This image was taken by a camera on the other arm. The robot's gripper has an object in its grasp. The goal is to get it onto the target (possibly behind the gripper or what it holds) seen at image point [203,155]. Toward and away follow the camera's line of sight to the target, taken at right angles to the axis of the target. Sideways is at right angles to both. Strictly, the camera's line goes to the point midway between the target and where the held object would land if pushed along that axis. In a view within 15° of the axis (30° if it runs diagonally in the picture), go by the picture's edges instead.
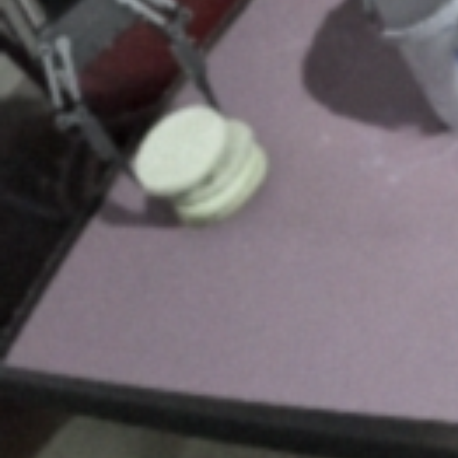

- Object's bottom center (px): (184, 154)
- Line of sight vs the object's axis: 54°
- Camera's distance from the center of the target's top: 85.0 cm
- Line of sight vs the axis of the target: 62°
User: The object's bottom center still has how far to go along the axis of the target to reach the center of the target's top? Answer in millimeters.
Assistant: Hard to tell at this size: probably 0 to 35 mm. A closer look would help.
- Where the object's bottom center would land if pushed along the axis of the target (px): (190, 164)
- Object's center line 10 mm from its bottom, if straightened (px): (176, 143)
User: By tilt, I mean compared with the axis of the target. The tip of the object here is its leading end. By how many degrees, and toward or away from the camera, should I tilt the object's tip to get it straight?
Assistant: 9 degrees, toward the camera.
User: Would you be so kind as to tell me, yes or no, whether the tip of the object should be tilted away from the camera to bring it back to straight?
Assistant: No
